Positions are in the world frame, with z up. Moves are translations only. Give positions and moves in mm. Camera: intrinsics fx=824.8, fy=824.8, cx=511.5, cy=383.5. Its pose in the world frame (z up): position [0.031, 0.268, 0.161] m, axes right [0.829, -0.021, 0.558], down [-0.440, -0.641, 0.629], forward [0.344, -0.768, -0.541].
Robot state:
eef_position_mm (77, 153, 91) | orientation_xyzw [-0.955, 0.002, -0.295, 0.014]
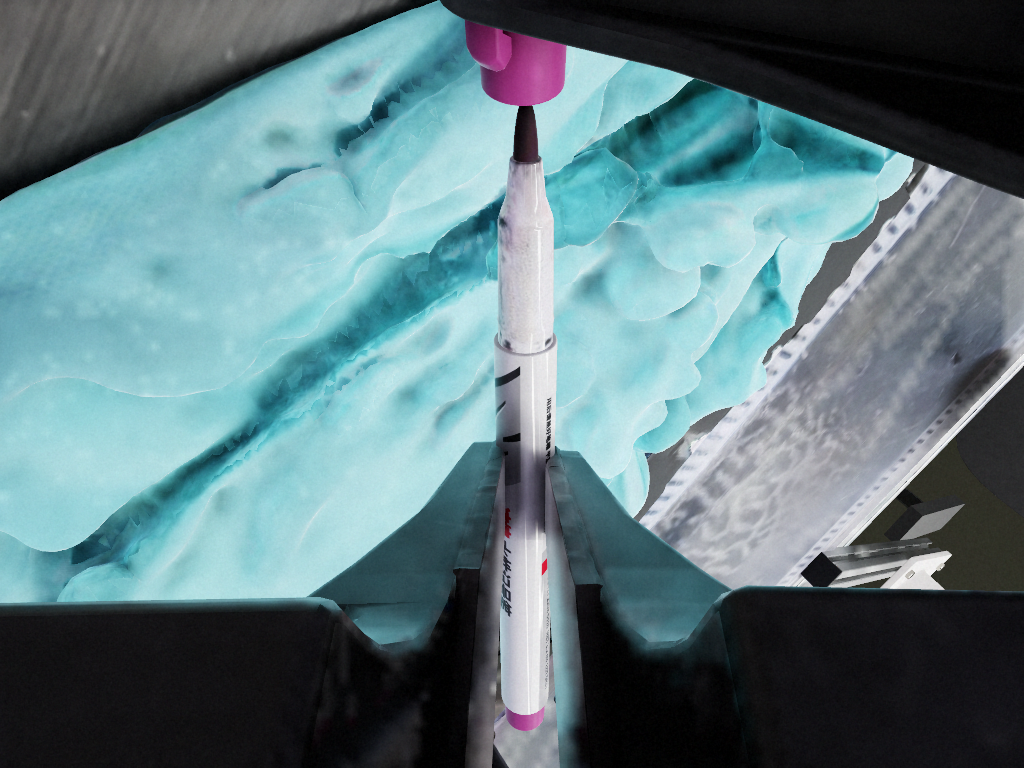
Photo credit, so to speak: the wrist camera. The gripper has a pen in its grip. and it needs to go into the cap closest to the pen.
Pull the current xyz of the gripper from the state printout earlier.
(77, 153, 91)
